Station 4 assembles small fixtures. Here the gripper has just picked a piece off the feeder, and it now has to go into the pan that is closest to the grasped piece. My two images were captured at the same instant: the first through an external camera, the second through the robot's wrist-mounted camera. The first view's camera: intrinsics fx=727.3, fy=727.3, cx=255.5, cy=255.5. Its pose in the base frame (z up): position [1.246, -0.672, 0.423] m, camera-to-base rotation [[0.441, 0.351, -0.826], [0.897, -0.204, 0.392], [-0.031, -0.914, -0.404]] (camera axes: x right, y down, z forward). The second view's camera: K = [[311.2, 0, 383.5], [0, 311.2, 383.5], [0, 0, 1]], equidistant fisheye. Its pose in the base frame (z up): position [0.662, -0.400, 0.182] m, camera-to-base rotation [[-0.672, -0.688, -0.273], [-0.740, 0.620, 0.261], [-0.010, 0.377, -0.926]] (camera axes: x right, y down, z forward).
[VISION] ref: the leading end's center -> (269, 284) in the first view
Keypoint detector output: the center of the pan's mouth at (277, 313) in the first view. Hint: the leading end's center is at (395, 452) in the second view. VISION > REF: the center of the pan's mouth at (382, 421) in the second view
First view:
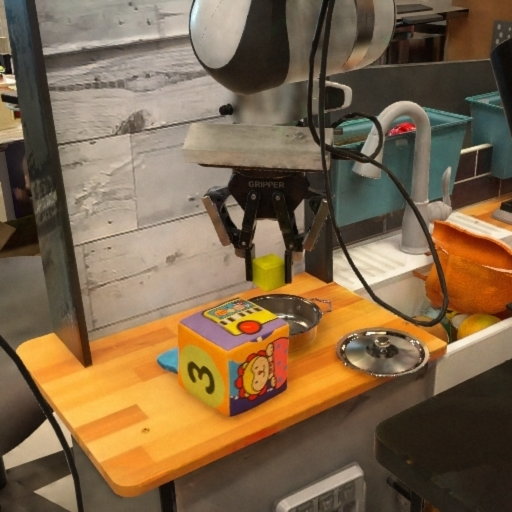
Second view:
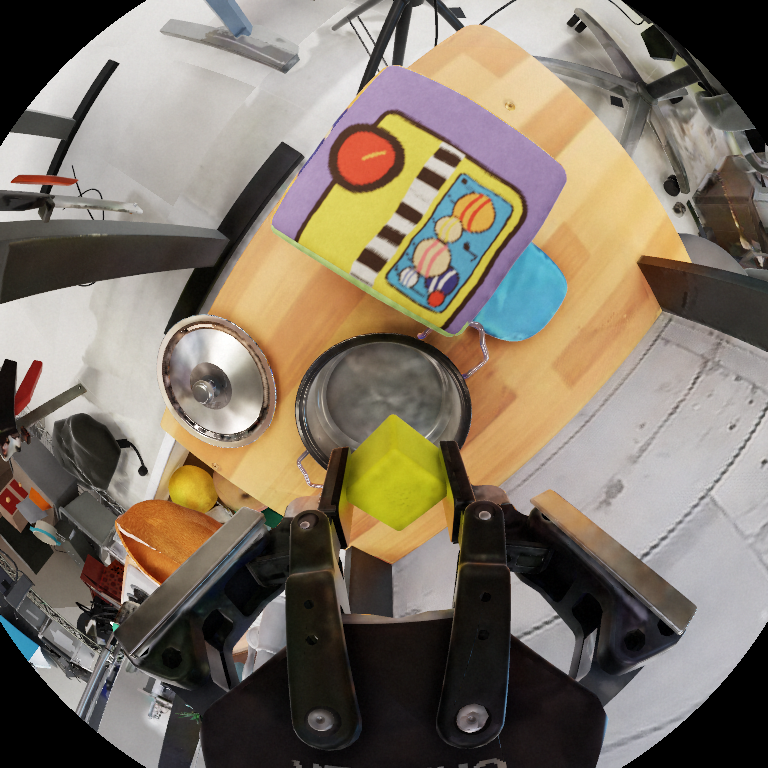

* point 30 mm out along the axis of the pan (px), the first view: (276, 290)
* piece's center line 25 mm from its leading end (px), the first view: (269, 263)
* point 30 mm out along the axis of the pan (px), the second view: (382, 452)
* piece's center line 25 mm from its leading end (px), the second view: (396, 489)
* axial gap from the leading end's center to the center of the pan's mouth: 39.7 mm
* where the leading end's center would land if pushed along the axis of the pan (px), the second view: (393, 411)
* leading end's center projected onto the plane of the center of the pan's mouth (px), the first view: (270, 316)
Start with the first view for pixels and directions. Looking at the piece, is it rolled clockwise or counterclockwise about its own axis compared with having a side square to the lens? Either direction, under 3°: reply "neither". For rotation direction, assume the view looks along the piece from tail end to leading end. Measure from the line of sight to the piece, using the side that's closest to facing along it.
counterclockwise
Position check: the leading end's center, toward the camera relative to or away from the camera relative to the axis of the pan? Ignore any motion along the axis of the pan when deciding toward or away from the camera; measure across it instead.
toward
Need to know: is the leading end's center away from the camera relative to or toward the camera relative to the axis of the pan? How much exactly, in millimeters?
toward, 4.8 mm
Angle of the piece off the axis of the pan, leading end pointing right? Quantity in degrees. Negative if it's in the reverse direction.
0
